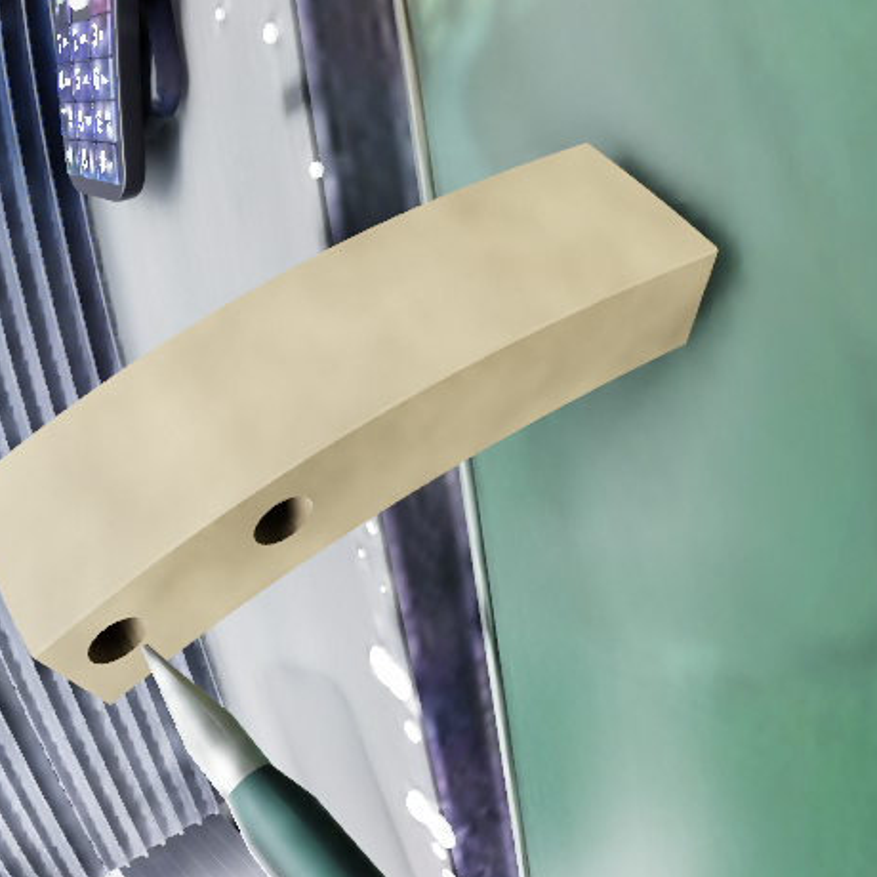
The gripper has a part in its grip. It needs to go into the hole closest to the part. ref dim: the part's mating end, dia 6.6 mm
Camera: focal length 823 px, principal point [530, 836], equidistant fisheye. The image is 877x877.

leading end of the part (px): [144, 646]
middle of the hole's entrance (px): [117, 641]
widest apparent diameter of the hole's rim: 68 px
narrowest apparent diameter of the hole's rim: 34 px
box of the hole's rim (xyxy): [88, 617, 147, 664]
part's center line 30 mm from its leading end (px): [291, 834]
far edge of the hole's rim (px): [126, 655]
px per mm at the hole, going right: 8.0
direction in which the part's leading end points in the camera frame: [-0.66, -0.75, 0.04]
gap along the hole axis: 3.9 mm
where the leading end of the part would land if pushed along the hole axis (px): [131, 623]
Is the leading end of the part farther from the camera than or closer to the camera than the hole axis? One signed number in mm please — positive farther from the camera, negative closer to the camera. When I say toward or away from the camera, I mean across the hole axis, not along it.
-1.8
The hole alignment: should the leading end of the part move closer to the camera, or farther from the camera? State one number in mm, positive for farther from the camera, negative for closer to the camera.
1.8
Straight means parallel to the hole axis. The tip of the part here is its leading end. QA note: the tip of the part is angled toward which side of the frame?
Left
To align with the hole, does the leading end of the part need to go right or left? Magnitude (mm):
left, 2.5 mm
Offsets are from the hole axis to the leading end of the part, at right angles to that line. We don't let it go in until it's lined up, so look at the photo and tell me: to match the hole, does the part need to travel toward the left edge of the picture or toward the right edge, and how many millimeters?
Toward the left edge, 2.5 mm
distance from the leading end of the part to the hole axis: 3.1 mm
